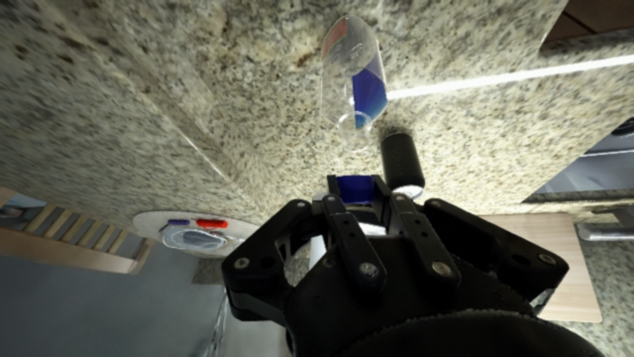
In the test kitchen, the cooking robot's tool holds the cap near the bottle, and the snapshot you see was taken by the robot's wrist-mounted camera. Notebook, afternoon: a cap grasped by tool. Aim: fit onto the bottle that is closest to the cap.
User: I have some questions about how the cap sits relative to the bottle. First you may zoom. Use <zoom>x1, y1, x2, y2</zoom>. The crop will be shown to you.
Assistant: <zoom>300, 110, 430, 240</zoom>
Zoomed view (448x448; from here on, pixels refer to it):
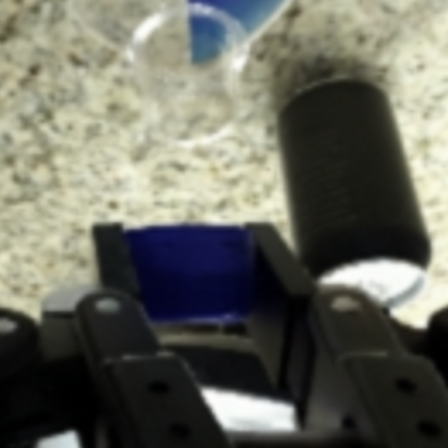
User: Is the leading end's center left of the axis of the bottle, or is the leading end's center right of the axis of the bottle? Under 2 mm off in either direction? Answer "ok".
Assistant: Left
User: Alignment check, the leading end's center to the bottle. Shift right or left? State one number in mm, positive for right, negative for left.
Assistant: 3.3
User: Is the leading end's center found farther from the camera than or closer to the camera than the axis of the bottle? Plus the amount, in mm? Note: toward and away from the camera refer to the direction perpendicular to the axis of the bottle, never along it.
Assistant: 1.6 mm closer
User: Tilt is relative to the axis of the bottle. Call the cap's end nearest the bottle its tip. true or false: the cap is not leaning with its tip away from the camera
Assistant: true
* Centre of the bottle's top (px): (191, 112)
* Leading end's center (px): (184, 232)
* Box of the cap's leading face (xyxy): [118, 223, 252, 240]
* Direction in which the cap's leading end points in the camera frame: [0.00, -0.99, 0.12]
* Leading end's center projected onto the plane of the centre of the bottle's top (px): (177, 109)
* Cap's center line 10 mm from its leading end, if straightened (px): (186, 271)
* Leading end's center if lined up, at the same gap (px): (199, 235)
